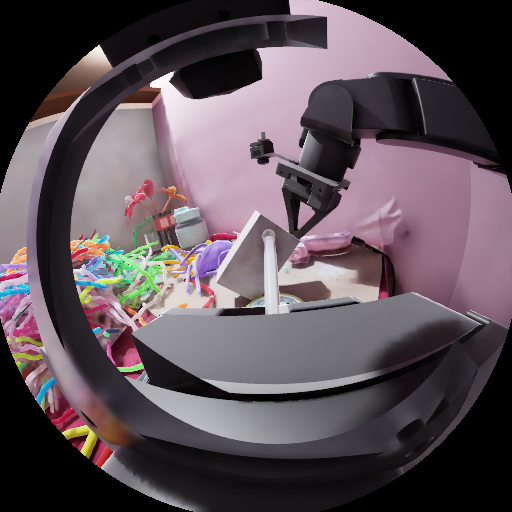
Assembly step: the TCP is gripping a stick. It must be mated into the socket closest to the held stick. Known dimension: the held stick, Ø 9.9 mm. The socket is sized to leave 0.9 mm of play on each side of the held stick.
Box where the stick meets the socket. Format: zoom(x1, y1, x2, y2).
zoom(220, 190, 320, 290)
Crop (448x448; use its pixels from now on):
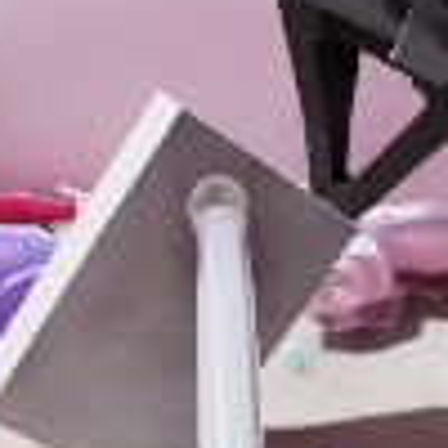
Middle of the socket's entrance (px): [217, 203]
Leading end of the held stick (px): [221, 225]
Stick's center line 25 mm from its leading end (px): [226, 316]
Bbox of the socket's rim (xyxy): [188, 175, 245, 231]
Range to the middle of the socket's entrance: 16.4 cm
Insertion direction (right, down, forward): [-0.15, -0.34, 0.93]
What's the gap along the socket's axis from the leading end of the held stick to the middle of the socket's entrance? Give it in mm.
Hard to tell at this size: probably 0 to 7 mm. A closer look would settle it.
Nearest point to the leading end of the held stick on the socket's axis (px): [220, 206]
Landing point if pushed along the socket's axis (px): [218, 221]
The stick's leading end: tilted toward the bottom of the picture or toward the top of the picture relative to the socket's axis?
Up
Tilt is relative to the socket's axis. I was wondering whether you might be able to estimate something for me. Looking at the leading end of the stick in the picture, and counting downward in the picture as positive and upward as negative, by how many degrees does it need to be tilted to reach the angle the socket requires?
+25°
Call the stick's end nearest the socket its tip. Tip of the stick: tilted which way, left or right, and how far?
9° to the right
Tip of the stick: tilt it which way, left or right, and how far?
9° to the left
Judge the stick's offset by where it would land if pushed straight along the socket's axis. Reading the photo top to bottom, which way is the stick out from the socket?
Toward the bottom
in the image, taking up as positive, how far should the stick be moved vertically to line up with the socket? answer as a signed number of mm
+4 mm
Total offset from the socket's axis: 4 mm
